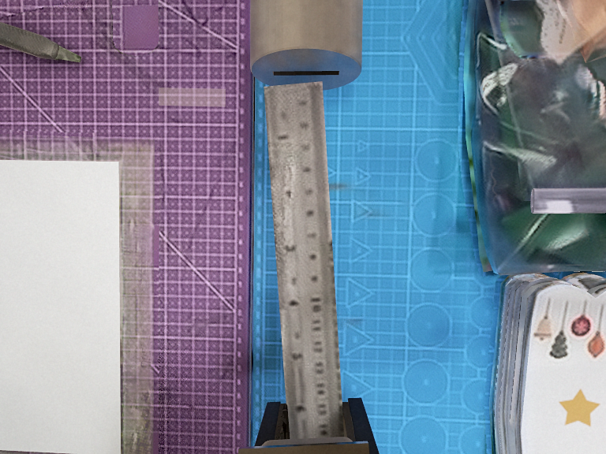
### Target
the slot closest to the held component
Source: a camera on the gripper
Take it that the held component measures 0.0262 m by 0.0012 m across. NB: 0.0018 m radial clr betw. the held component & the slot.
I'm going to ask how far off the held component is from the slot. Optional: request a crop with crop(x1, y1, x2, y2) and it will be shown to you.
crop(150, 30, 400, 280)
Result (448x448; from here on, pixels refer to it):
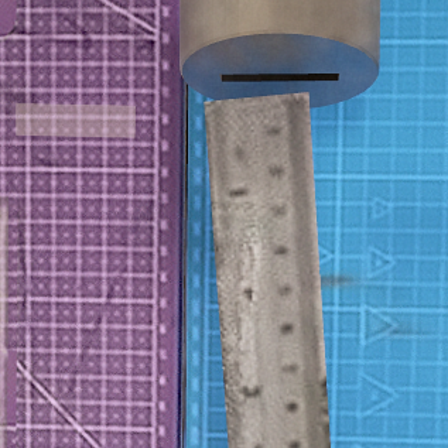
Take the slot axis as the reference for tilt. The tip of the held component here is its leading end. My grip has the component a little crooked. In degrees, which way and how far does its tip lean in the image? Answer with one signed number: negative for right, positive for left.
4°
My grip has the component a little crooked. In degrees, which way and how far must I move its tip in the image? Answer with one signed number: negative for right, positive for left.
-4°
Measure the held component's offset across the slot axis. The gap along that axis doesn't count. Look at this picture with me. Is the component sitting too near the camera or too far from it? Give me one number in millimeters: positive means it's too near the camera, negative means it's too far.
+1.5 mm
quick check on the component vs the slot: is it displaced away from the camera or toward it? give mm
toward the camera, 1.5 mm
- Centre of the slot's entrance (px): (279, 77)
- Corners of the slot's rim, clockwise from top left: (219, 74), (339, 73), (338, 80), (221, 81)
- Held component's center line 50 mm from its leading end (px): (269, 298)
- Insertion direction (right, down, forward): [0.01, -1.00, -0.05]
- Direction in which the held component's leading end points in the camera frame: [-0.07, -1.00, -0.05]
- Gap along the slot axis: 5.6 mm
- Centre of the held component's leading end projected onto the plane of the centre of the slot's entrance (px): (256, 74)
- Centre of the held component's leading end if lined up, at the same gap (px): (279, 100)
